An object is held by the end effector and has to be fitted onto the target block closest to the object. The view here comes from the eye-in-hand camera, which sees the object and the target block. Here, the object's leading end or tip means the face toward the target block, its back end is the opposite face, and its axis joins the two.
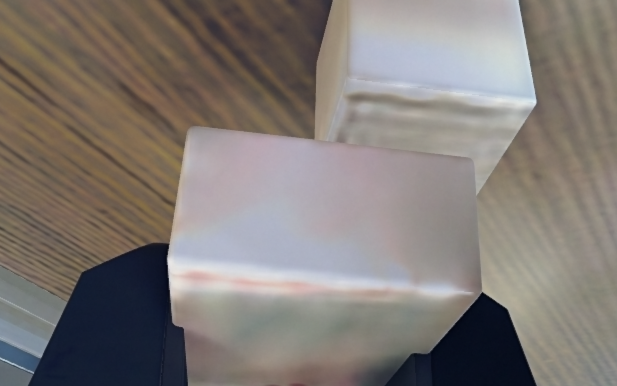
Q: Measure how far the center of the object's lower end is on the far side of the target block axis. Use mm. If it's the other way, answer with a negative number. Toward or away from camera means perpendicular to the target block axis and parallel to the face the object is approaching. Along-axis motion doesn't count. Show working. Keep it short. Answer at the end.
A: Leading end at (298,260), target block at (415,149)
Gap along the axis ≈ 24.9 mm
Pushed straight on, it lands at (304,114)
Its miss has a component of 36.1 px closer to the camera
Scale that way ≈ 4.04 px/mm
Offset = 36.1 / 4.04 = 8.9 mm
So: -8.9
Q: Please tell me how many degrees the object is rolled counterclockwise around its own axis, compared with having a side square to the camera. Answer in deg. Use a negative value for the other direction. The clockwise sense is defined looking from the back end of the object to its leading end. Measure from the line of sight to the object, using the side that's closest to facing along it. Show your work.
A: Across its leading end, its midline runs from (189,249) to (405,271)
Square to the camera, that would run from (190,253) to (407,268)
So it's rolled about 5° clockwise
So: -5
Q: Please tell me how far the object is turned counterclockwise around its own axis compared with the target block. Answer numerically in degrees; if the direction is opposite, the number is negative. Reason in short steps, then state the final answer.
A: Across its leading end, its midline runs from (189,249) to (405,271)
Matched to the target block, that would run from (189,248) to (404,273)
So it's rolled about 2° counterclockwise
So: +2
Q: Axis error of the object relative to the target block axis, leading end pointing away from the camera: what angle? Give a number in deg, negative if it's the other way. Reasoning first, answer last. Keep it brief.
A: If it were straight, the object would be seen about 61° from end-on
It's seen about 66° from end-on
Its back end leans 66 - 61 = 5° farther from the camera, so its leading end points closer to the camera
So: -5
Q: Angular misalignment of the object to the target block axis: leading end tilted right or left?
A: Right
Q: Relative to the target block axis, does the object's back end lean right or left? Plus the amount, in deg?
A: 2° left
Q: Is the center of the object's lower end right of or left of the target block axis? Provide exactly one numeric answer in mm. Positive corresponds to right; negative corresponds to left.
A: -17.0
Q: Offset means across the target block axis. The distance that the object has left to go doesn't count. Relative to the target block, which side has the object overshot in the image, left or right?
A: Left
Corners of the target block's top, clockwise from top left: (345,76), (540,102), (472,207), (311,188)
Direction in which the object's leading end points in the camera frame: [0.06, -0.87, 0.48]
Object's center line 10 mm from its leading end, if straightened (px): (295,331)
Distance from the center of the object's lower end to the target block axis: 19.2 mm
